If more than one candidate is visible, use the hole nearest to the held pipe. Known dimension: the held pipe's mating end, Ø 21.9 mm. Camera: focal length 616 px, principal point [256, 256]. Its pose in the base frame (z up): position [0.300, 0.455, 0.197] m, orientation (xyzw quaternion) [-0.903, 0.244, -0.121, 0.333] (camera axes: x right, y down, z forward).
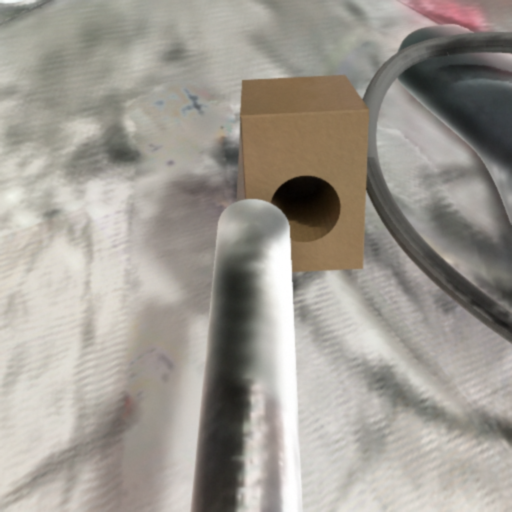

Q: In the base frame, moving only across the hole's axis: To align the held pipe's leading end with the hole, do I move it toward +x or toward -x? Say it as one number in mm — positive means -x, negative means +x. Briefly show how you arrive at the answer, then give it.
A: Move to the right ≈ 16.4 mm, along [0.87, -0.47, 0.16]
Move away from the viewer ≈ 2.4 mm, along [-0.05, -0.40, -0.92]
x: 16.4 × 0.87 + 2.4 × -0.05 = 14.1 mm
=> -14.1
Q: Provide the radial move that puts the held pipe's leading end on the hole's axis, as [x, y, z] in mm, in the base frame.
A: [14.1, -8.7, 0.4]
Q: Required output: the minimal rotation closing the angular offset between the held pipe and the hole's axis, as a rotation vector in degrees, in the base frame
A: [-12, 7, 0]
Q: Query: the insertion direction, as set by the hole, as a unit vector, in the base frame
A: [0.50, 0.79, -0.36]
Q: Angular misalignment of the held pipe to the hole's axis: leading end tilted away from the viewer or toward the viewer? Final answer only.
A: toward
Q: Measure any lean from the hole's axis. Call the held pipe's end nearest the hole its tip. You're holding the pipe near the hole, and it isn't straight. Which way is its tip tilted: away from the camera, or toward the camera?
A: toward
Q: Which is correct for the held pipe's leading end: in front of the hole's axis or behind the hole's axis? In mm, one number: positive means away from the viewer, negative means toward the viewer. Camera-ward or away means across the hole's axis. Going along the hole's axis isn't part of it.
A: -2.4
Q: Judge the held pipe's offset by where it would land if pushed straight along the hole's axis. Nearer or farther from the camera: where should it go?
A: farther
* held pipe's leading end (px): [253, 226]
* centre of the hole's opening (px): [305, 209]
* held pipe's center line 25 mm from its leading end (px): [252, 284]
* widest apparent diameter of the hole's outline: 71 px
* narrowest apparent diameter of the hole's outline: 66 px
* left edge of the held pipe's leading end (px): [217, 229]
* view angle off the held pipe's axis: 38°
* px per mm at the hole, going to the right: 3.1
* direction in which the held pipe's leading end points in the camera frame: [0.01, -0.66, 0.76]
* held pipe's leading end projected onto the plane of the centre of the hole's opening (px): [253, 208]
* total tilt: 14°
